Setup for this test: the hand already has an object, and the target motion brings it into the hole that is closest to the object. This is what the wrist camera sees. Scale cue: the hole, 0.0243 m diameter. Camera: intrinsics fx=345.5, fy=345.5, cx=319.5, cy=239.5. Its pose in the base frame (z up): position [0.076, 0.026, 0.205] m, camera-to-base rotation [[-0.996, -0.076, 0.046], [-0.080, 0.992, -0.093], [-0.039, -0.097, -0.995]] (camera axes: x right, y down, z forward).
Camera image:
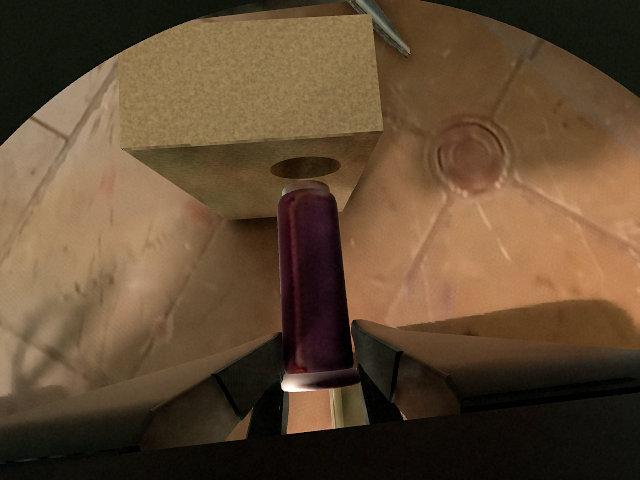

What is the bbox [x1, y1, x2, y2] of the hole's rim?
[269, 156, 340, 178]
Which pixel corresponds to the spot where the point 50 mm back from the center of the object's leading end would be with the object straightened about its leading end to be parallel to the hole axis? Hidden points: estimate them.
[317, 341]
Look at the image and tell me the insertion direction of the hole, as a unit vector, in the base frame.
[0.16, -0.99, 0.00]
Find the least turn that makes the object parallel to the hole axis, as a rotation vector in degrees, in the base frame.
[-12, -2, -1]
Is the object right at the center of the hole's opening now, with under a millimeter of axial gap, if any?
no
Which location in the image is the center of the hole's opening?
[305, 168]
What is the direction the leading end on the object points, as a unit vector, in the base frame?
[0.17, -0.96, -0.21]
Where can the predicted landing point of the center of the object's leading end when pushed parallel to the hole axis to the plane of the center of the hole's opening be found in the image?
[304, 168]
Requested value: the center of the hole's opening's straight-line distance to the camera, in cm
12.1 cm
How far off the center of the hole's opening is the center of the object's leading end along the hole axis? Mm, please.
7.7 mm
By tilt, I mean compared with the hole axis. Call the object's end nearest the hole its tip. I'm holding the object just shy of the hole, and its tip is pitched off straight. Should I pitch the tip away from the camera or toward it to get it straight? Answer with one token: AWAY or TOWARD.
TOWARD
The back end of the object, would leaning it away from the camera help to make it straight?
Yes
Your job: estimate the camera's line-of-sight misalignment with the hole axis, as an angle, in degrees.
72°
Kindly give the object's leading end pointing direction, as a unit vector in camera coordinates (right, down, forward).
[-0.08, -0.95, 0.31]
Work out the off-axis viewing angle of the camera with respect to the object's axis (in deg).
64°
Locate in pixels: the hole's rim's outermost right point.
[341, 166]
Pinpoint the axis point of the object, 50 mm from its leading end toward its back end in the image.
[317, 344]
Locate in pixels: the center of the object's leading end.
[305, 190]
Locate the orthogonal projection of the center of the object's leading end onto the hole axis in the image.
[307, 190]
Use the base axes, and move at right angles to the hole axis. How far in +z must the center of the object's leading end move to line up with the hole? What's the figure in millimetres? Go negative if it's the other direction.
-0.4
